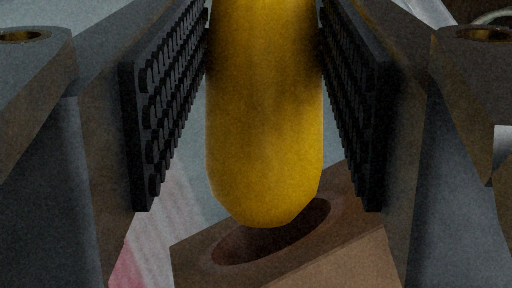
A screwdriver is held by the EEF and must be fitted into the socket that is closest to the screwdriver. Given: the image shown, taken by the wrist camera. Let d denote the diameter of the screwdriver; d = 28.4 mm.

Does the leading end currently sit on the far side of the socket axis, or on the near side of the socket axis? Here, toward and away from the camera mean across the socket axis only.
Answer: near side
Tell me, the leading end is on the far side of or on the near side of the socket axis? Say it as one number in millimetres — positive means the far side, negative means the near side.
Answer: -4
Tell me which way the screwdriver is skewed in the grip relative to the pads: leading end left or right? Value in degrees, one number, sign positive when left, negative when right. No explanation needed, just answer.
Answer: -1
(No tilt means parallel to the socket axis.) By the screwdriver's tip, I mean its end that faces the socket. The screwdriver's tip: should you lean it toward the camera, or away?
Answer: toward
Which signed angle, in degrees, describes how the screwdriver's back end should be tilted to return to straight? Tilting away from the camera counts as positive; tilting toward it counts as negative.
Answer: +5°
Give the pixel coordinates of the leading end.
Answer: (264, 218)
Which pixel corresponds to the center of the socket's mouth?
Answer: (270, 229)
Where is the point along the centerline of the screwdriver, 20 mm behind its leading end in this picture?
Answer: (263, 138)
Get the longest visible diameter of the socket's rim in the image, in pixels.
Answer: 131
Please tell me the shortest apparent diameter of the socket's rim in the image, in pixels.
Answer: 41
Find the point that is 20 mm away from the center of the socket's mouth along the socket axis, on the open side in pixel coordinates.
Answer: (237, 159)
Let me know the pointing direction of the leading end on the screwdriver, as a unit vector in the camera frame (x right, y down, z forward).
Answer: [0.02, 0.98, 0.21]
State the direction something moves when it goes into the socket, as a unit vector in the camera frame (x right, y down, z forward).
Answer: [0.41, 0.90, 0.17]
